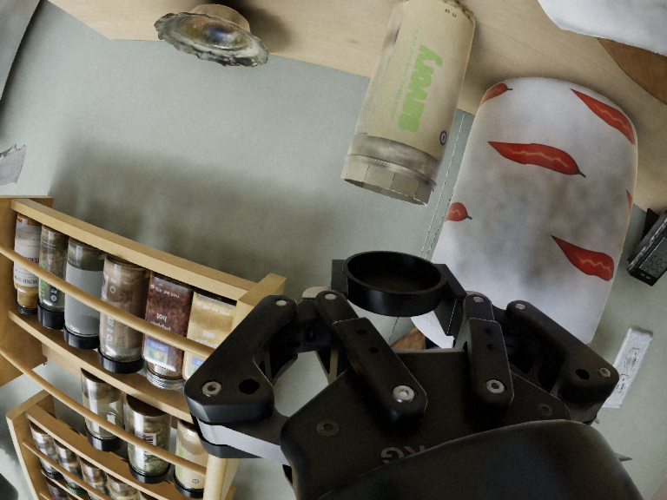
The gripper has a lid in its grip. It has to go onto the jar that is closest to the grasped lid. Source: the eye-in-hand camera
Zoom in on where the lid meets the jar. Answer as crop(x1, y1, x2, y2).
crop(240, 70, 530, 360)
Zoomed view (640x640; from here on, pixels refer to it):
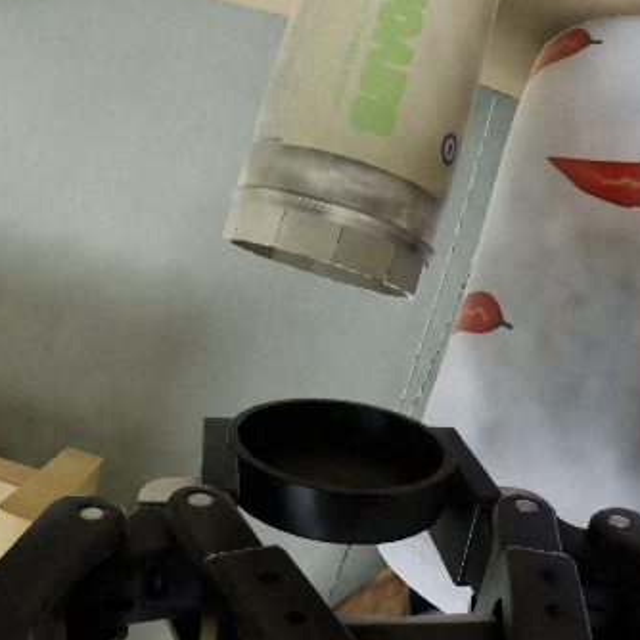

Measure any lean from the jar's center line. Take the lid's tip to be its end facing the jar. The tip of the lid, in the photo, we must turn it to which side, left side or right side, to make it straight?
right

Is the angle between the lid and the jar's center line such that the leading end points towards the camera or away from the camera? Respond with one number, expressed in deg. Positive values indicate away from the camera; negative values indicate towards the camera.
-15

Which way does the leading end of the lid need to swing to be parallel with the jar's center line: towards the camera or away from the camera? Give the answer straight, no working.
Away

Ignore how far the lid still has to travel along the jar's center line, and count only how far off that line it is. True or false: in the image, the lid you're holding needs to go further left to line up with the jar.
True

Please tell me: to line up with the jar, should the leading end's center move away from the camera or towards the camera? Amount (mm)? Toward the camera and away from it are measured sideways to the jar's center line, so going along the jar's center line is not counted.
Unclear from this view: probably between 10.0 mm towards and 8.0 mm away. A closer look or another angle would help.

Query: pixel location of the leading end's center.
[341, 439]

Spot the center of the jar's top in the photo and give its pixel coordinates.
[319, 268]

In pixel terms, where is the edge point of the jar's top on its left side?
[223, 240]

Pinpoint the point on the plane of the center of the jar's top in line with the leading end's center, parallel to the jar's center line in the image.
[389, 291]

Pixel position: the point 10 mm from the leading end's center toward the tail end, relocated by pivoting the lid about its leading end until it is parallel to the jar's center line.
[327, 482]

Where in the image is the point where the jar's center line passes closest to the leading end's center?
[273, 416]
